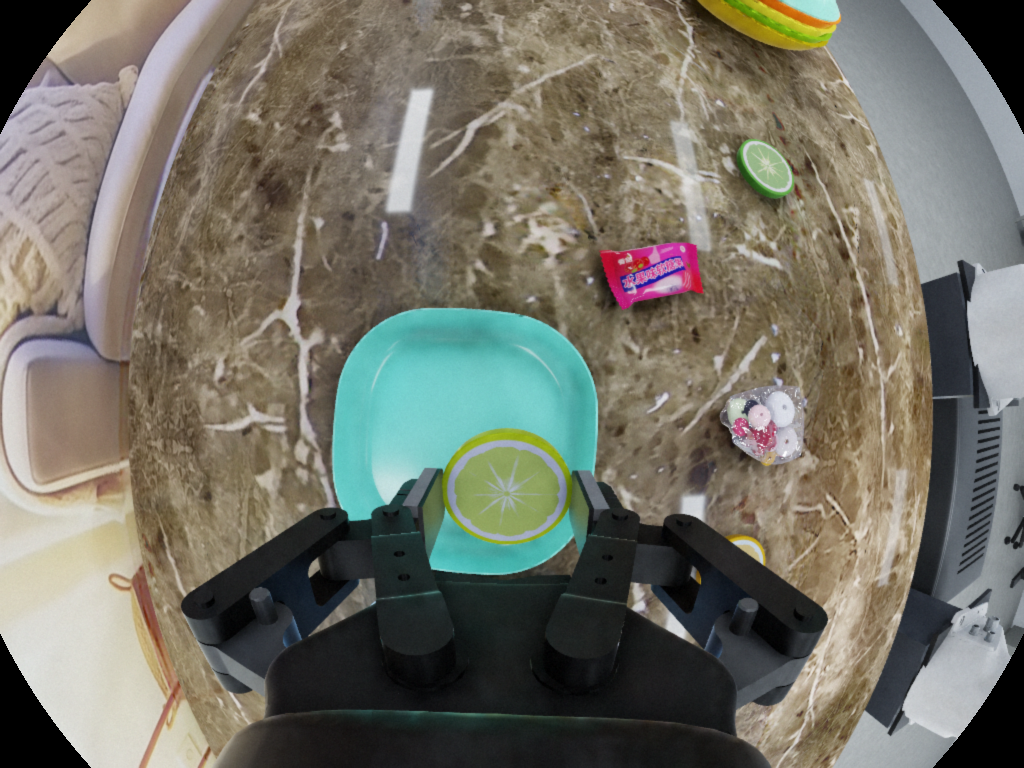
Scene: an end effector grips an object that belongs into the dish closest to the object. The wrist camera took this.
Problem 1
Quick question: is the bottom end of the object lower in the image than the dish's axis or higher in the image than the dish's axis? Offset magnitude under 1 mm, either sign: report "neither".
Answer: lower
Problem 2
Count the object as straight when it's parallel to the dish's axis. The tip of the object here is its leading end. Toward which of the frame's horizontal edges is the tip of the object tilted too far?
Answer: Toward the top edge
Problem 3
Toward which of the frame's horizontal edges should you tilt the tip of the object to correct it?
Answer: Toward the bottom edge
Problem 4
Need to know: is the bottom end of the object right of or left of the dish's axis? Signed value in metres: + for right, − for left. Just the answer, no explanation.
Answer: 0.023
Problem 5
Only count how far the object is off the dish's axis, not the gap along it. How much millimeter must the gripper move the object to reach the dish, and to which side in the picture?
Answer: 23 mm to the left
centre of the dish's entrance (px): (458, 445)
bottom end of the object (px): (507, 483)
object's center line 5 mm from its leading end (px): (507, 489)
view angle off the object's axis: 30 deg
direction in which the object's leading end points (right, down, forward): [0.01, -0.27, 0.96]
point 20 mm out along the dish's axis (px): (452, 449)
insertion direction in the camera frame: [0.00, 0.06, 1.00]
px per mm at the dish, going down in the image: 2.1
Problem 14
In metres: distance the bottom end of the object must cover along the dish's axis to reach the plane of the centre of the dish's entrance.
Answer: Unclear from nearly end-on: probably 0.012 to 0.032 m. A look from the side would settle it.
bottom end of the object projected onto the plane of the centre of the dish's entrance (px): (507, 472)
